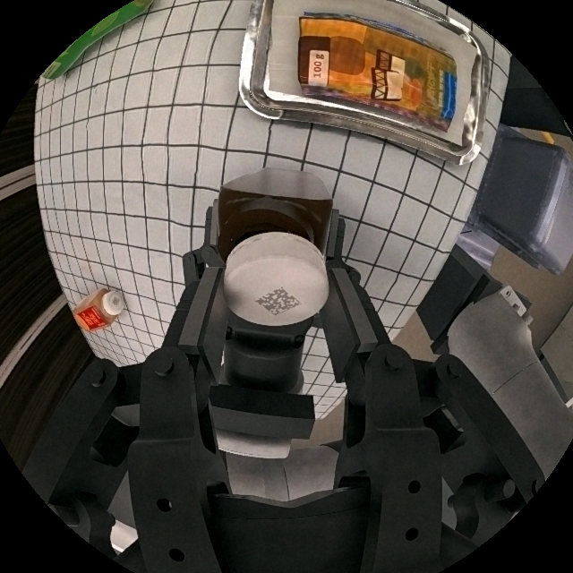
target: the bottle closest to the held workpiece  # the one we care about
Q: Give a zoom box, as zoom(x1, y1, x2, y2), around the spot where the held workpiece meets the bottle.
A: zoom(180, 180, 390, 390)
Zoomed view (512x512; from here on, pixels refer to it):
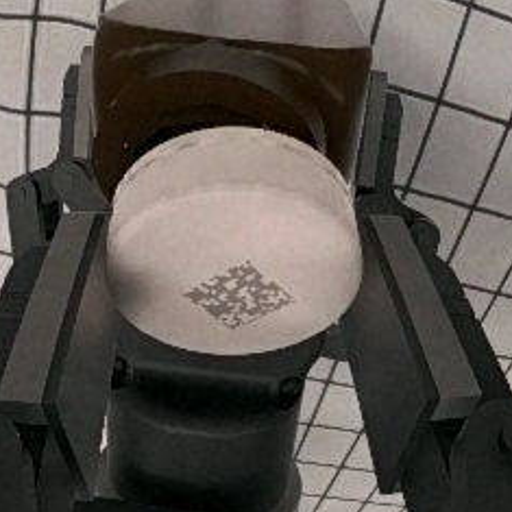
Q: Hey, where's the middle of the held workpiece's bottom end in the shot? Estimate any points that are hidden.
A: (232, 226)
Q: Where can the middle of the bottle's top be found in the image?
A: (202, 203)
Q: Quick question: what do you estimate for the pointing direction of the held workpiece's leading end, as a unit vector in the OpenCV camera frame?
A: [-0.05, -0.75, 0.66]
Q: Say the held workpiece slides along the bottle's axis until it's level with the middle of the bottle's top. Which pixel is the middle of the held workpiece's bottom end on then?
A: (236, 204)
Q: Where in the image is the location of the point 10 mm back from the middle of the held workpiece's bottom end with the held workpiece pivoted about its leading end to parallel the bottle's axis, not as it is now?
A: (225, 262)
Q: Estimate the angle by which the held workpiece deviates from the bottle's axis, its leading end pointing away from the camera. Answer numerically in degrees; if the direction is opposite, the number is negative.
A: -12
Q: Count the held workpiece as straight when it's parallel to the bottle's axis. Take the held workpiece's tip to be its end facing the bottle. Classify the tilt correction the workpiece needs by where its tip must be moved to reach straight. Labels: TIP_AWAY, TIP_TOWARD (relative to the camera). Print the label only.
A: TIP_AWAY
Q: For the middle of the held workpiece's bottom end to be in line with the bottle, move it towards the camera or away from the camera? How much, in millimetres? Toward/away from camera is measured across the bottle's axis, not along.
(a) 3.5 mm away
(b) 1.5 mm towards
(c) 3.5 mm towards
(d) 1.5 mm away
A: d
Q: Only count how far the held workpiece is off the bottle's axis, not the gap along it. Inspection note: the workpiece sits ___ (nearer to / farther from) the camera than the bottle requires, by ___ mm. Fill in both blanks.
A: Nearer to, 1.5 mm
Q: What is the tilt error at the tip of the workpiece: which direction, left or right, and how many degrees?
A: Left, 9°
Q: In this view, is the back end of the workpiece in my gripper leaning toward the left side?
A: No
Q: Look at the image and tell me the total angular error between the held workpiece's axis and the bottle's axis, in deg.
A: 15°
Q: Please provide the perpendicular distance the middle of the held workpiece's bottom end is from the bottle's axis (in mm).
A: 5.9 mm
